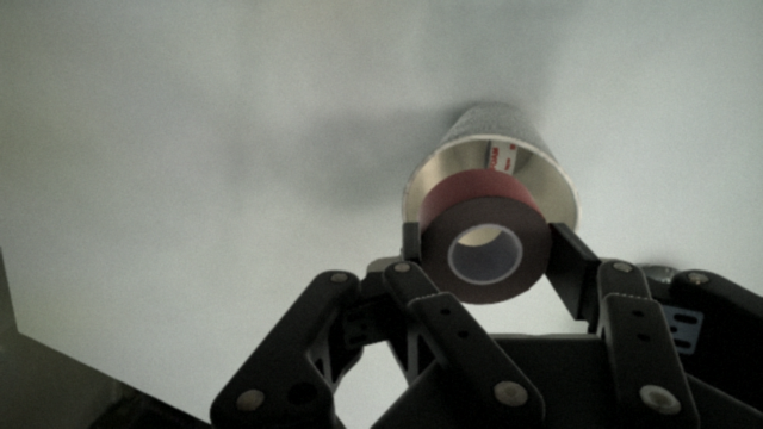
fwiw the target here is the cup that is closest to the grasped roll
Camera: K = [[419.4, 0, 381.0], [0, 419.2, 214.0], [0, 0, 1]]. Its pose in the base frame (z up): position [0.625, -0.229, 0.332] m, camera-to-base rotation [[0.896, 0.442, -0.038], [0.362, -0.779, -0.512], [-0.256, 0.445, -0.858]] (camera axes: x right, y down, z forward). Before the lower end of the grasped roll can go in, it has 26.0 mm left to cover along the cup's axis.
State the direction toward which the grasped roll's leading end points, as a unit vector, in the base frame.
[-0.21, -0.04, -0.98]
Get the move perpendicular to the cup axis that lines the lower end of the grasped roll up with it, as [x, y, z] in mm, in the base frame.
[8.0, -7.7, 0.0]
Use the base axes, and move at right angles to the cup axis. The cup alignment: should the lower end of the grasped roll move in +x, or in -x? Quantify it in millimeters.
8 mm +x
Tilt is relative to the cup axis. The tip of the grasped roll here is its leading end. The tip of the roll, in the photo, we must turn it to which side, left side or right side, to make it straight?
right
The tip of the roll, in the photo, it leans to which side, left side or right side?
left
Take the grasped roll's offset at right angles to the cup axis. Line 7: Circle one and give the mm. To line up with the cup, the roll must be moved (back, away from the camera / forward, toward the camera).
Back, away from the camera, 10 mm
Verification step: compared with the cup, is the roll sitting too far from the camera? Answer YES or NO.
NO
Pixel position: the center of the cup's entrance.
x=486, y=217
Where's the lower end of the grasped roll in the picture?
x=475, y=222
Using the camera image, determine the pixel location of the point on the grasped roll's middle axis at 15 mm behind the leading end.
x=481, y=241
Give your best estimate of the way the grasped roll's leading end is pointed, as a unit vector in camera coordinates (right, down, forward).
[0.05, -0.50, 0.86]
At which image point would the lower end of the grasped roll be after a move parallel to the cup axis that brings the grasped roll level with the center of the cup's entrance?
x=479, y=198
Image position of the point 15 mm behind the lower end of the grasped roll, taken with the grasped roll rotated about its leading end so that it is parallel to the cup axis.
x=473, y=239
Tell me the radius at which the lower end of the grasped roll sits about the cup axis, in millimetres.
11
